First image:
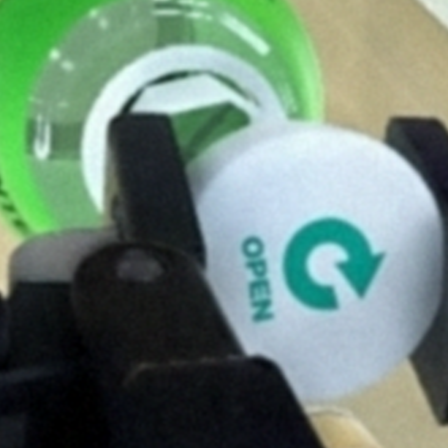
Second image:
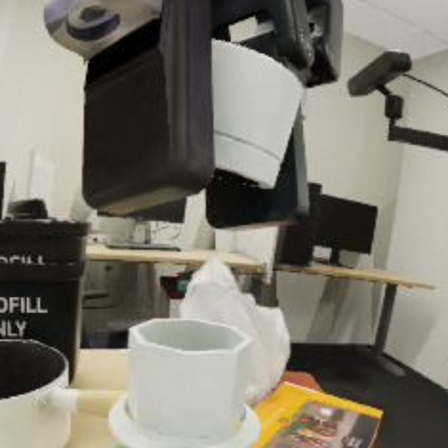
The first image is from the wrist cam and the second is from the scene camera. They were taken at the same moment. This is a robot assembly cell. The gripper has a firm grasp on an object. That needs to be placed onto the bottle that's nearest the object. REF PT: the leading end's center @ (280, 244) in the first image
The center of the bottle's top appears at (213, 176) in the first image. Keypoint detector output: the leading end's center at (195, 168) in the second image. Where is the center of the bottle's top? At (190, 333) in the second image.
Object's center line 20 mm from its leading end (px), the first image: (316, 264)
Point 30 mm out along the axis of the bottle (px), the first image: (265, 227)
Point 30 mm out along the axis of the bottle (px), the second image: (207, 178)
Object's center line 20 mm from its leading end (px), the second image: (226, 71)
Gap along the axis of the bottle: 31.7 mm
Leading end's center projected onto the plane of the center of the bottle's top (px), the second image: (178, 332)
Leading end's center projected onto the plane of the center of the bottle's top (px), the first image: (223, 188)

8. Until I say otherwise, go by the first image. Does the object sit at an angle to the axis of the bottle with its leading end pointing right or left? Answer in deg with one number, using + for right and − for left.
+4

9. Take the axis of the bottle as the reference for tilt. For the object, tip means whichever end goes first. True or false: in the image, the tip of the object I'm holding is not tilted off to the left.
True

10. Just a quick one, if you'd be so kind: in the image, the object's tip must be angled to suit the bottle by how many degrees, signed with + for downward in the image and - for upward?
-9°

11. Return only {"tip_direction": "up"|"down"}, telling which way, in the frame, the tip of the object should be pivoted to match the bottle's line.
{"tip_direction": "up"}

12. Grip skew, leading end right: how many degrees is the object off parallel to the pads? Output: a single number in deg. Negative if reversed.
0

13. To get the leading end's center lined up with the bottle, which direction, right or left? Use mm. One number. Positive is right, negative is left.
-1.5

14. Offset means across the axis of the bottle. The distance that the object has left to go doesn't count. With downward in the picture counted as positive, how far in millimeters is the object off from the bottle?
+1.8 mm

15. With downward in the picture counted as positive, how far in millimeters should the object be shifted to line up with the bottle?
-1.8 mm

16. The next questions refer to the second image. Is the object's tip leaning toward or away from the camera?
It's leaning away from the camera.

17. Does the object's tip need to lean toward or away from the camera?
It needs to lean toward the camera.

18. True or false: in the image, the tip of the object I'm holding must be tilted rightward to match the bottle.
True

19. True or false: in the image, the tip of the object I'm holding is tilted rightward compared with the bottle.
False
